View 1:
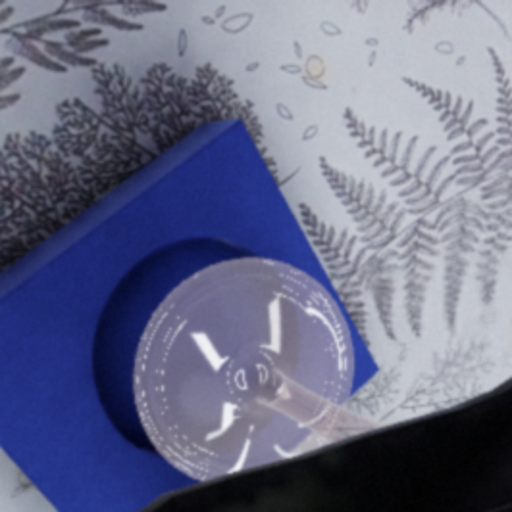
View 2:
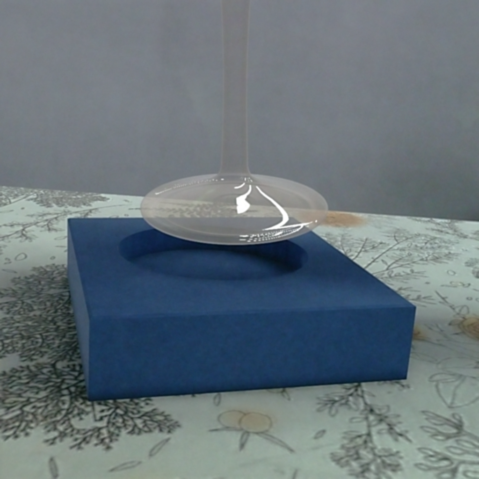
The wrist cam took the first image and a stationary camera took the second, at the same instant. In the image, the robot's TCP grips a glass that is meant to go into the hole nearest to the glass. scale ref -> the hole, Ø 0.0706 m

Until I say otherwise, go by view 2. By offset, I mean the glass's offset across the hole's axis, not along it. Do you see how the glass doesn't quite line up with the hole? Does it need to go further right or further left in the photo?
It needs to go further left.
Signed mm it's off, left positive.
-6.8 mm
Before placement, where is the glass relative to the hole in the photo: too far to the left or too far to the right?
It's too far to the right.
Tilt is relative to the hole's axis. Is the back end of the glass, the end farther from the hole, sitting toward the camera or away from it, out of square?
Toward the camera
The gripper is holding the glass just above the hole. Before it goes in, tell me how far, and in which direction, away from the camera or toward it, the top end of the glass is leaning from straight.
8 degrees, toward the camera
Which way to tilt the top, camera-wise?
Away from the camera.
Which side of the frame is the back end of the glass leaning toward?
Left
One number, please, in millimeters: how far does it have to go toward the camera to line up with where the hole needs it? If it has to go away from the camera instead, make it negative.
+5.6 mm
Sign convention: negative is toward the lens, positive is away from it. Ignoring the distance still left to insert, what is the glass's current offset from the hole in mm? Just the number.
5.6
